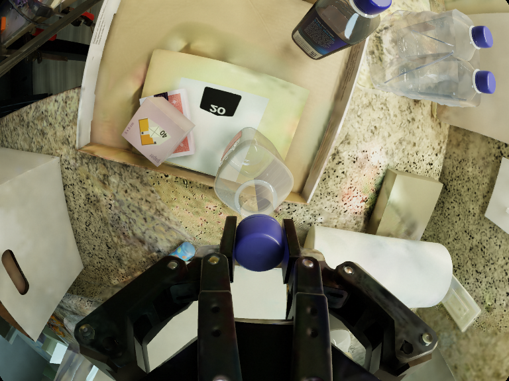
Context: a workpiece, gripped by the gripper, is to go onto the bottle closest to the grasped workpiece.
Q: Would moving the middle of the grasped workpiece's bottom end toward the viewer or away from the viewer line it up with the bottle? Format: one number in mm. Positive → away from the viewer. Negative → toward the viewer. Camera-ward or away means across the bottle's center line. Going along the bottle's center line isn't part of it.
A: -5.3

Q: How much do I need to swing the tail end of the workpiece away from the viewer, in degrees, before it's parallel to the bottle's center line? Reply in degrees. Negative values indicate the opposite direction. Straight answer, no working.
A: 1

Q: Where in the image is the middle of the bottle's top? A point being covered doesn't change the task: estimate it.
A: x=257, y=212

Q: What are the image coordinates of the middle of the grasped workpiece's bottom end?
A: x=259, y=232

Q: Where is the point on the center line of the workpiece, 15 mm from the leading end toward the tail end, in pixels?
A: x=259, y=247

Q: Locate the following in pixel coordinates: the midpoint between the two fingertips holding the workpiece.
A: x=259, y=229

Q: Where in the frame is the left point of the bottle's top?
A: x=240, y=214

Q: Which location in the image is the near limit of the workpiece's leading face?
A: x=256, y=213

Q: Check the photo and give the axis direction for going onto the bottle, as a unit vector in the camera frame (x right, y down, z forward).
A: [-0.05, -0.41, 0.91]

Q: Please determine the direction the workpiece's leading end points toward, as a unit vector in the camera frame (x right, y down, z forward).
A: [0.01, -0.41, 0.91]

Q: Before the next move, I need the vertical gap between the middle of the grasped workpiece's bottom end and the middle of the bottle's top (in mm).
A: 17.4

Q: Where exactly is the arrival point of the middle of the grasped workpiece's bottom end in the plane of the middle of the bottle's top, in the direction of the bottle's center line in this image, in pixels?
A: x=257, y=218
